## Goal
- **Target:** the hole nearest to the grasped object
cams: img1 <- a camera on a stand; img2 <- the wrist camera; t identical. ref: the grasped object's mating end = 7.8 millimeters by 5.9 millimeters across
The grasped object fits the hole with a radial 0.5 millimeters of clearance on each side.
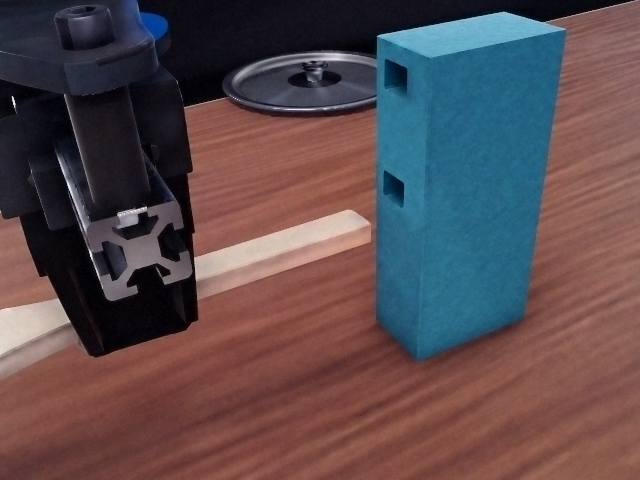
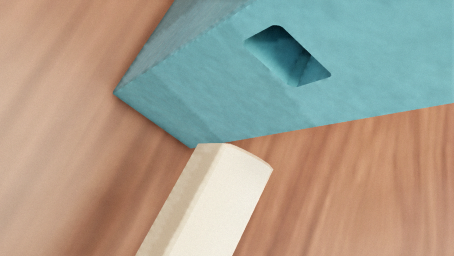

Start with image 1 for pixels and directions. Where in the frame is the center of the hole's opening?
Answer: (393, 189)
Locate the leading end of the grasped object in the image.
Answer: (363, 224)
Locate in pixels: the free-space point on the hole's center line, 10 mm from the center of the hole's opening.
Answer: (356, 199)
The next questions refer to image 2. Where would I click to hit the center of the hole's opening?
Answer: (285, 58)
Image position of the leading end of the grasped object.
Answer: (239, 149)
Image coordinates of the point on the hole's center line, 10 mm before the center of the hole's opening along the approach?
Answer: (249, 132)
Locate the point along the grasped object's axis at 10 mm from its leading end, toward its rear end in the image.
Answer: (200, 228)
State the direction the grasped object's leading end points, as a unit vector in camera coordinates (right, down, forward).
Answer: [0.43, -0.82, 0.37]
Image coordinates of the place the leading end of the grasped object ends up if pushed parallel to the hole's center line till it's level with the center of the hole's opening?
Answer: (271, 83)
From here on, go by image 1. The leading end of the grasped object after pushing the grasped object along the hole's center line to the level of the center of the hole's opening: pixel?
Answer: (399, 213)
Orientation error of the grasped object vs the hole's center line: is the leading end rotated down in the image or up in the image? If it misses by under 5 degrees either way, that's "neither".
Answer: neither
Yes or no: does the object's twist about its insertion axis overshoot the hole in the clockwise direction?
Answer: Yes
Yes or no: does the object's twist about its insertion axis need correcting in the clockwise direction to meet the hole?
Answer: No
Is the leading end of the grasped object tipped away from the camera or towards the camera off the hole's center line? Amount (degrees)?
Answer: 0 degrees
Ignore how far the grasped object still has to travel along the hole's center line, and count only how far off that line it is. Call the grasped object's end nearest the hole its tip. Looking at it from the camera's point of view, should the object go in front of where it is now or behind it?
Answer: front
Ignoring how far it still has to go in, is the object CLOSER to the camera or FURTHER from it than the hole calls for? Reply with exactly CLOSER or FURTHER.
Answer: FURTHER
